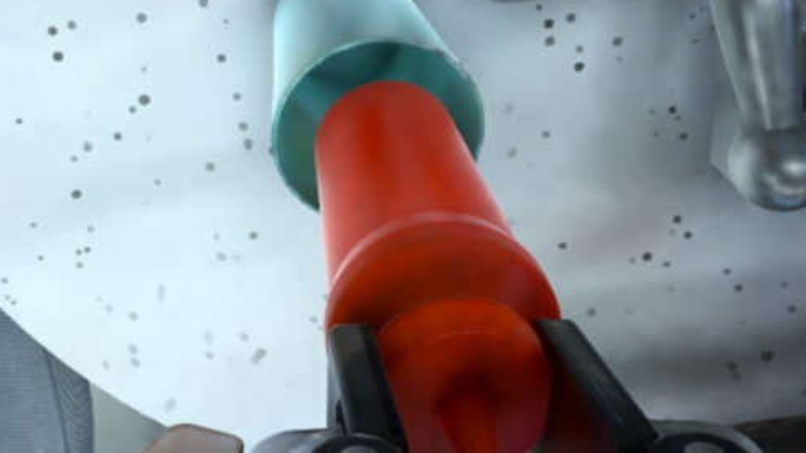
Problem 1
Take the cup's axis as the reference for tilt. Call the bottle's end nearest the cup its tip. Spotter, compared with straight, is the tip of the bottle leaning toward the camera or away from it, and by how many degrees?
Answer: Away from the camera, 4°
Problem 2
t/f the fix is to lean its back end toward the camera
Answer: false
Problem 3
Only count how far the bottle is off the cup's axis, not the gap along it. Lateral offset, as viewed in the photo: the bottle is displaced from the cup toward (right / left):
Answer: Right
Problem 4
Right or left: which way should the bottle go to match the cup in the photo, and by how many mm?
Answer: Left, 0.7 mm
